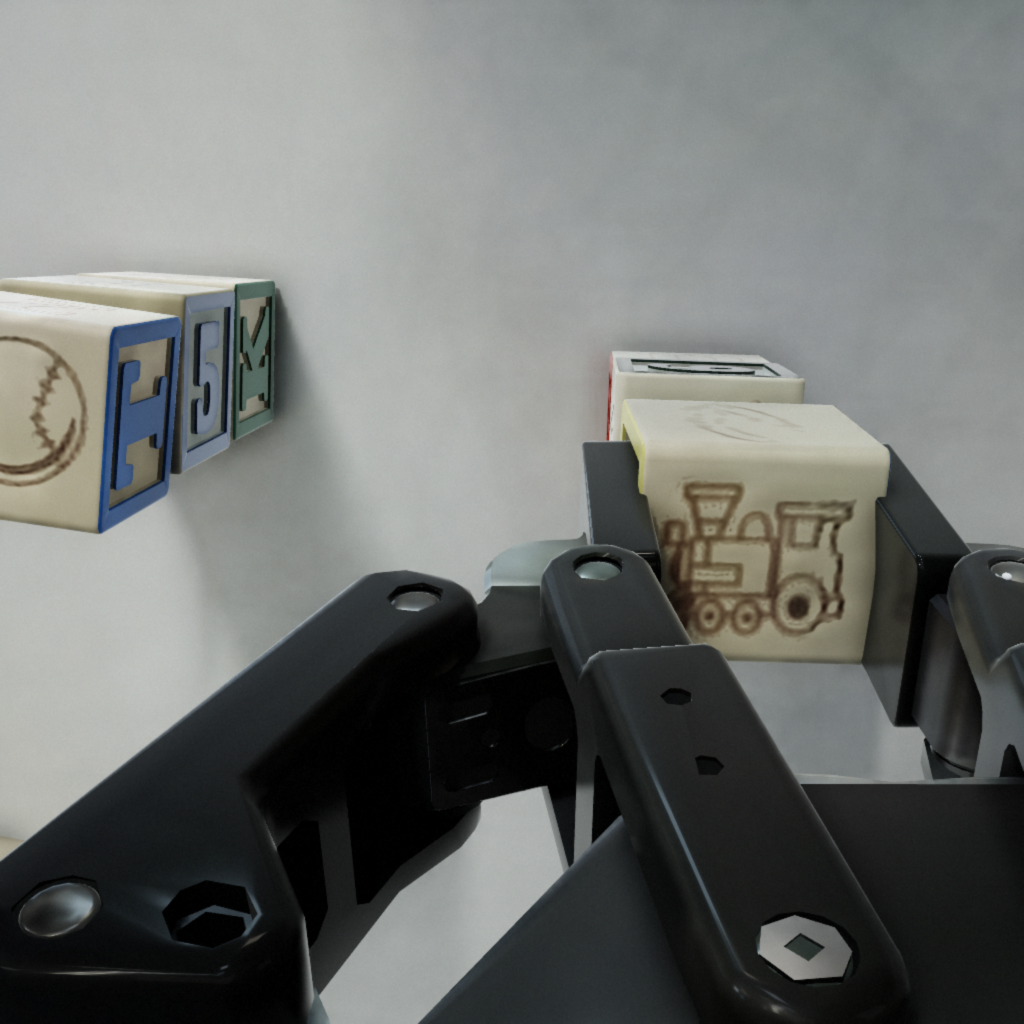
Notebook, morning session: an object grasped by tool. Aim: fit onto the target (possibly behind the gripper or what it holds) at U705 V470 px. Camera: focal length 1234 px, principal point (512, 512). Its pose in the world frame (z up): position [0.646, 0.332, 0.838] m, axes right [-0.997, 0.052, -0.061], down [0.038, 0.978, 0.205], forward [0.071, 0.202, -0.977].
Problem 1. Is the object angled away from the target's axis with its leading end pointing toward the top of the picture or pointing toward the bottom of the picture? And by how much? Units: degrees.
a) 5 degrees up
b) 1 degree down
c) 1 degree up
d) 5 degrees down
a
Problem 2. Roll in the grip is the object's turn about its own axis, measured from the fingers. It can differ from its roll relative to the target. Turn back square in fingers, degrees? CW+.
-2°
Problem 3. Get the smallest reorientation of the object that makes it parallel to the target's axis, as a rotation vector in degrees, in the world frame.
[5, 3, 0]
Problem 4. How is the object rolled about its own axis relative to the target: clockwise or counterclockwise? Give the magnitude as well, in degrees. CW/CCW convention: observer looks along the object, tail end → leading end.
0 degrees
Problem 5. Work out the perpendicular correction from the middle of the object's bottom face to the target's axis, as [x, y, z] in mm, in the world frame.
[0.2, -0.3, 0.0]
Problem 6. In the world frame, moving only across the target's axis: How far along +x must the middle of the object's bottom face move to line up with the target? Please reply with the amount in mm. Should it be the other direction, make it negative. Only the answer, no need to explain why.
0.2
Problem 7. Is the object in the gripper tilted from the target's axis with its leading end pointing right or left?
left
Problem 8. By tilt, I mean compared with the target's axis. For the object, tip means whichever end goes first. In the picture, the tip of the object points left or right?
left
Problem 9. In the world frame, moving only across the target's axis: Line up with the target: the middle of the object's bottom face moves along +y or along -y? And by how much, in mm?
0.3 mm -y
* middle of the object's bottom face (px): (719, 495)
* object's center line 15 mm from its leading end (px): (738, 526)
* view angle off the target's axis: 11 degrees
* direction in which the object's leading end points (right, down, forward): [0.00, -0.28, 0.96]
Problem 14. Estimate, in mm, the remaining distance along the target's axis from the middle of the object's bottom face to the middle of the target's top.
Unclear when looking along the axis: about 8 to 29 mm. A side view would help.
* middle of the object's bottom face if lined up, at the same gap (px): (718, 494)
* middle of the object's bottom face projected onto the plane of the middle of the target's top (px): (706, 471)
